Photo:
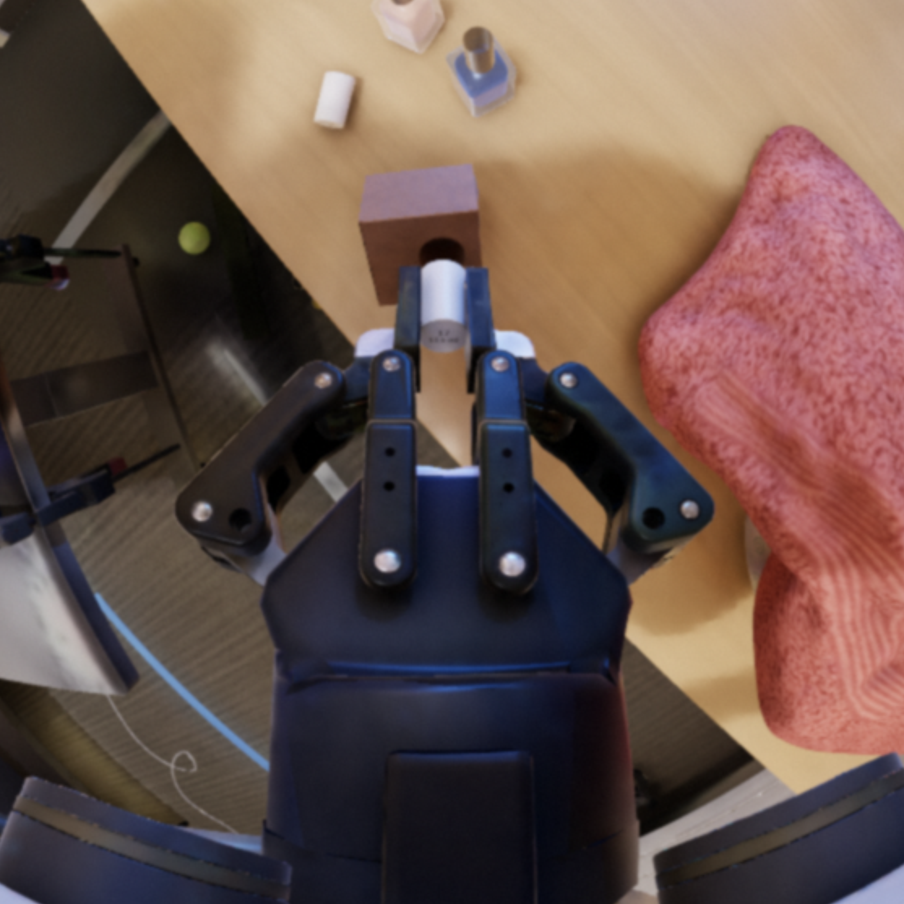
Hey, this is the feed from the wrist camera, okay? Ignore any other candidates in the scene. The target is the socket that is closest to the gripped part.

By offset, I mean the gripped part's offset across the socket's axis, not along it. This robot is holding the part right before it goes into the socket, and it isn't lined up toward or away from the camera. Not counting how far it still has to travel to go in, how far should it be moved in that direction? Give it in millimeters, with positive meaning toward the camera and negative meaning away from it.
-6 mm

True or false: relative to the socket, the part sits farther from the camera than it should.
False

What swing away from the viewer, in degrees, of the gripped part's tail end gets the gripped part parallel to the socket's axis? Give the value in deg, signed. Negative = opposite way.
-1

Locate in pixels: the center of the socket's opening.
(442, 256)

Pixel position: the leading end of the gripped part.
(442, 278)

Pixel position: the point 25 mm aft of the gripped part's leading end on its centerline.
(443, 331)

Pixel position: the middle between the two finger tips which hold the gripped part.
(442, 287)

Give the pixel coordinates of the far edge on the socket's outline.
(442, 273)

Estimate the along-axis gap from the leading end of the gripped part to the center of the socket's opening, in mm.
19 mm

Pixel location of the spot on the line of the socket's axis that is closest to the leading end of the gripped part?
(443, 290)

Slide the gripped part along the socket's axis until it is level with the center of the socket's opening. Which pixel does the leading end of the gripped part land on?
(441, 243)
